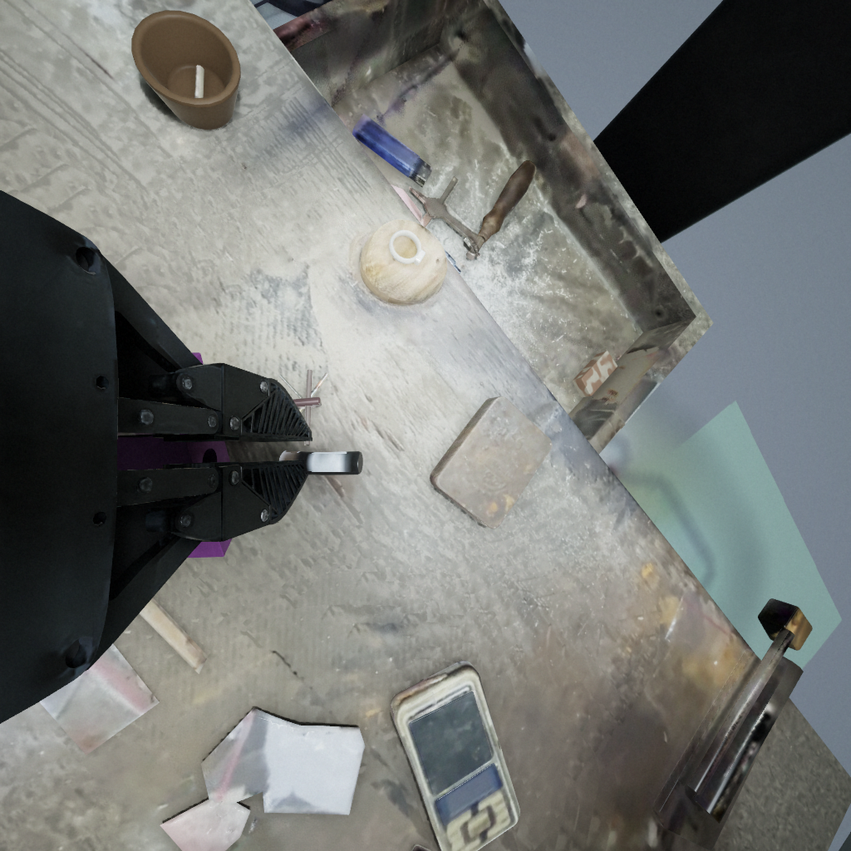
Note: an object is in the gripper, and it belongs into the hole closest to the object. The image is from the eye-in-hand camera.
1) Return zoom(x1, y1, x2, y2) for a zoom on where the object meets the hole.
zoom(150, 310, 410, 570)
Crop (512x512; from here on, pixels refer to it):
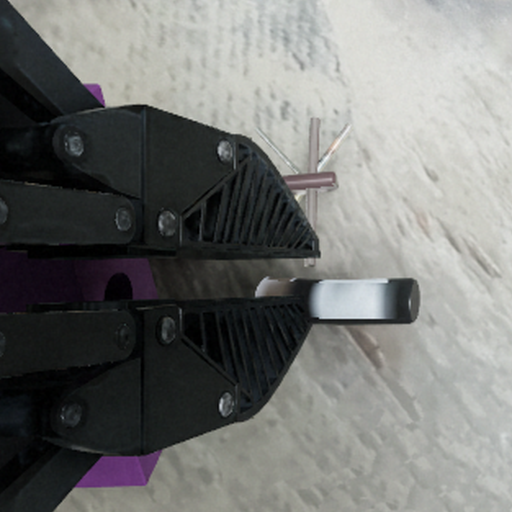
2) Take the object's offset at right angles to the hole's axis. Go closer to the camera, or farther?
Closer.
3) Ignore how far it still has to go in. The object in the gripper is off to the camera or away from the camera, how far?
Away from the camera, 6.0 mm.
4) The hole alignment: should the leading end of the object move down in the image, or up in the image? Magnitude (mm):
up, 0.2 mm
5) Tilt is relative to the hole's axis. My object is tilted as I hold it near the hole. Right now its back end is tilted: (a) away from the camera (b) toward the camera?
b
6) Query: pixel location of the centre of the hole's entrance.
[119, 300]
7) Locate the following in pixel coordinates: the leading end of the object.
[263, 299]
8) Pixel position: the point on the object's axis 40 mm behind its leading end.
[415, 300]
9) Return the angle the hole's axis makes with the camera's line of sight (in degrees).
65.8°
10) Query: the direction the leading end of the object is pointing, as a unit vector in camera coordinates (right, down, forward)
[-0.98, 0.01, 0.17]
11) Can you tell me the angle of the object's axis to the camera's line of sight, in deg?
59.8°
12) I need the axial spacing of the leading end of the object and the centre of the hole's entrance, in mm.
32.3 mm
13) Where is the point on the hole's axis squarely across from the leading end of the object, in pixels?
[257, 298]
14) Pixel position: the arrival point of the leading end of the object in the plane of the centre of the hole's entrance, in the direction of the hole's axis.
[130, 300]
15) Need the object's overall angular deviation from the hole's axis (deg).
15.0°
